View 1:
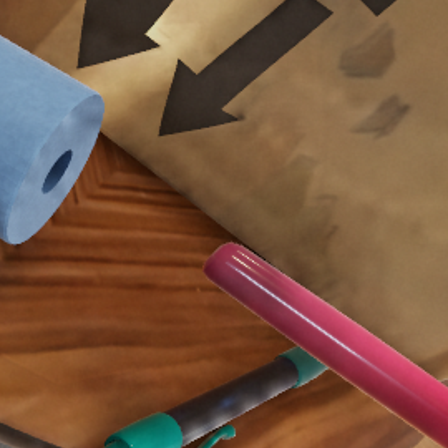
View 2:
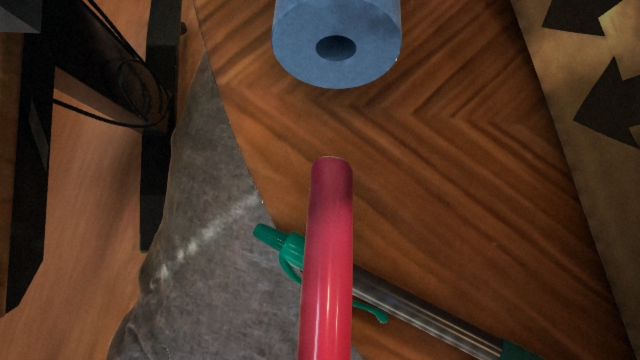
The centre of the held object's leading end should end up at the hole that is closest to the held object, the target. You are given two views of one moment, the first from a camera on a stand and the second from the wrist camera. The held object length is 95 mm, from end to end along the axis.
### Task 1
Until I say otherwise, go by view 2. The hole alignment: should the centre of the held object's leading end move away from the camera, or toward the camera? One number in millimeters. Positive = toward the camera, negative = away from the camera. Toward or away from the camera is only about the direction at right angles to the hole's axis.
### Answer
-2
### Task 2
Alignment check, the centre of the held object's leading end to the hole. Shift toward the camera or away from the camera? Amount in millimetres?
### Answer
away, 2 mm
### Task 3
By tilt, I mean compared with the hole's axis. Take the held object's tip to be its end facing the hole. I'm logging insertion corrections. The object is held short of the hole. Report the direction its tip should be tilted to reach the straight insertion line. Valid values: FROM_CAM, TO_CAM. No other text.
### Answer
FROM_CAM
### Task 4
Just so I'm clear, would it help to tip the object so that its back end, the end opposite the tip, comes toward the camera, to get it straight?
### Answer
Yes
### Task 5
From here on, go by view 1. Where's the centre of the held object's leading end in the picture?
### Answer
(210, 254)
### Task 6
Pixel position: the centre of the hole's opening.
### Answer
(57, 171)
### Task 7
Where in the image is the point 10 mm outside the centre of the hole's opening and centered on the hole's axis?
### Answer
(98, 197)
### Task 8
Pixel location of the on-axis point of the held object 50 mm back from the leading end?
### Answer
(435, 413)
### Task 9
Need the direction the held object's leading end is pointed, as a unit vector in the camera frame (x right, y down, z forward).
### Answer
[-0.80, -0.59, 0.12]
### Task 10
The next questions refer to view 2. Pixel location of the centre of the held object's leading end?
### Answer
(332, 158)
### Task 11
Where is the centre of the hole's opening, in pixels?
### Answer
(335, 48)
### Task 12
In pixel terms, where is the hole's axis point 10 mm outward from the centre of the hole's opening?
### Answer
(334, 78)
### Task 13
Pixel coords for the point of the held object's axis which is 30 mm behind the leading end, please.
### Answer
(325, 293)
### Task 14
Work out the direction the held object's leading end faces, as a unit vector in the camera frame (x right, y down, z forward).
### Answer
[0.05, -0.94, 0.34]
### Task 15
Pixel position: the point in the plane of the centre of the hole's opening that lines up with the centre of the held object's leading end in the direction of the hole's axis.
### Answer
(336, 42)
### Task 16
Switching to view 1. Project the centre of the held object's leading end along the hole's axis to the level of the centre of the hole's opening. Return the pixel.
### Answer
(60, 162)
